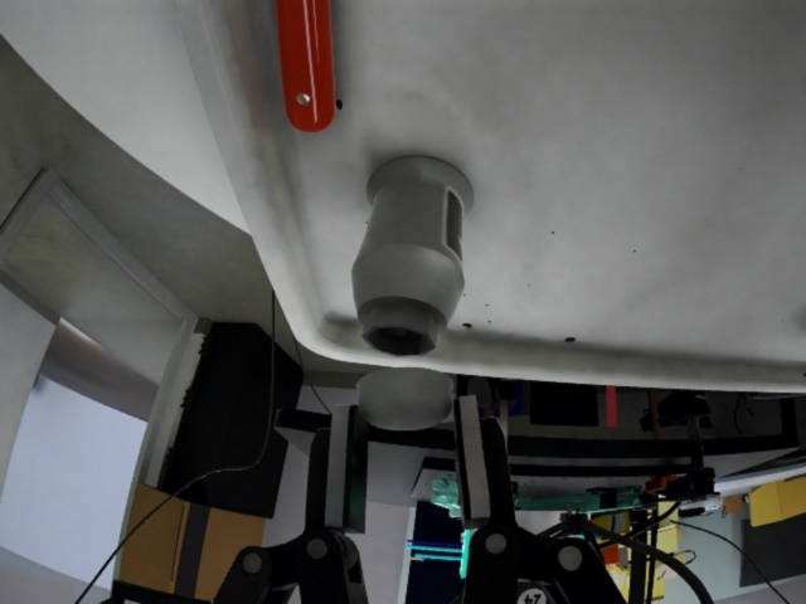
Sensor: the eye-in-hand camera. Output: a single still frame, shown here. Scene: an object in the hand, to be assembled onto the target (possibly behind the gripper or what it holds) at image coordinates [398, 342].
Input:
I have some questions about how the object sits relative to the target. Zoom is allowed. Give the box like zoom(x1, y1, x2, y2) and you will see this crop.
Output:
zoom(300, 270, 490, 460)
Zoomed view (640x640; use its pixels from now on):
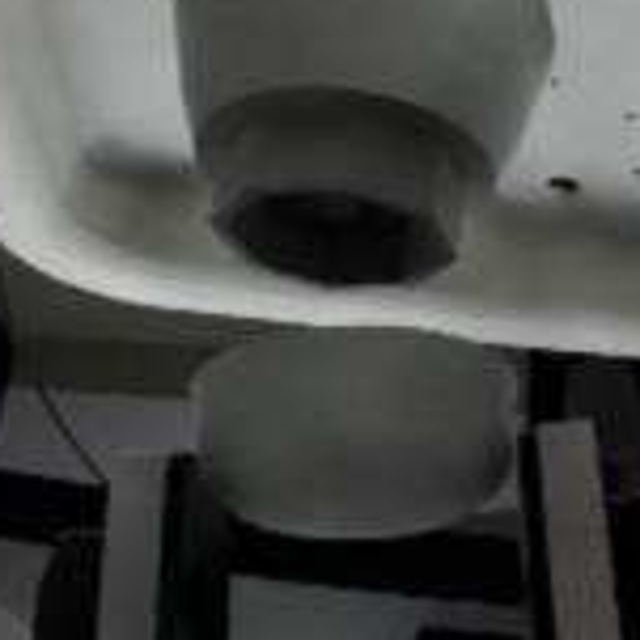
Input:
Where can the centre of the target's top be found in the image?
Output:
[333, 241]
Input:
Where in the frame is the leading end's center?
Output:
[354, 394]
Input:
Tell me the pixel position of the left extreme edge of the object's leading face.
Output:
[190, 391]
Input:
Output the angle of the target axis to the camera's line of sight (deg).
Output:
65
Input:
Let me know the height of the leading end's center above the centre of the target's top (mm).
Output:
14.8
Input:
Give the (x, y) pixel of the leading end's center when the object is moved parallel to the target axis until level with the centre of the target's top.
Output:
[373, 248]
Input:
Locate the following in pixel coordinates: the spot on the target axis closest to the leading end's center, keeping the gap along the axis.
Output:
[312, 386]
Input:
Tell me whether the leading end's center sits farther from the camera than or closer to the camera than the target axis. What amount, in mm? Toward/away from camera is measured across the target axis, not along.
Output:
0.4 mm farther
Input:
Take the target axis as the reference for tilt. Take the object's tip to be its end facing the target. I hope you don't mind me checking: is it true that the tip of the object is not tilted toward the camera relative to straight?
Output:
Yes
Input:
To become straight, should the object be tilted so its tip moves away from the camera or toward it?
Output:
It should be tilted so its tip moves toward the camera.
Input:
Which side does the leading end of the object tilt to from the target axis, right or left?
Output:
left
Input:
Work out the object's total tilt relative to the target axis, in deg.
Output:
9
